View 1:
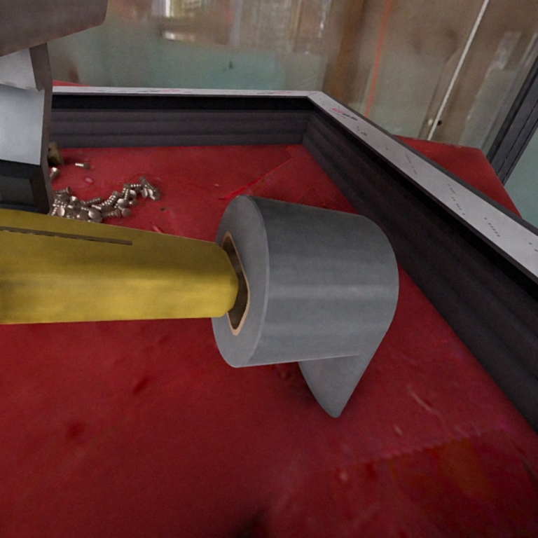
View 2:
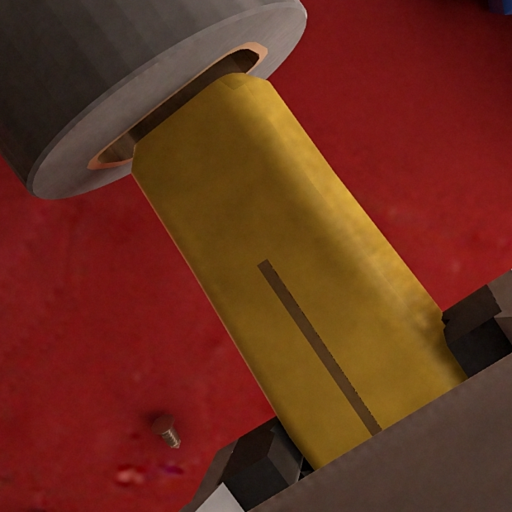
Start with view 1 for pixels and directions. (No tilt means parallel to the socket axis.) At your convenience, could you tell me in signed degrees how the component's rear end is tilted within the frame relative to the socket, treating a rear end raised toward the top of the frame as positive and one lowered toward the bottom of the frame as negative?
+2°
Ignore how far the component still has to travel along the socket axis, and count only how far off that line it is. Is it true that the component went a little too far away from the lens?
No
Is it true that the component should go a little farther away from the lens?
Yes
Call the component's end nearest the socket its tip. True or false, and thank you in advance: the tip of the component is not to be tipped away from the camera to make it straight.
False
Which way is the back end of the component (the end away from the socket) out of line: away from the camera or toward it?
Away from the camera
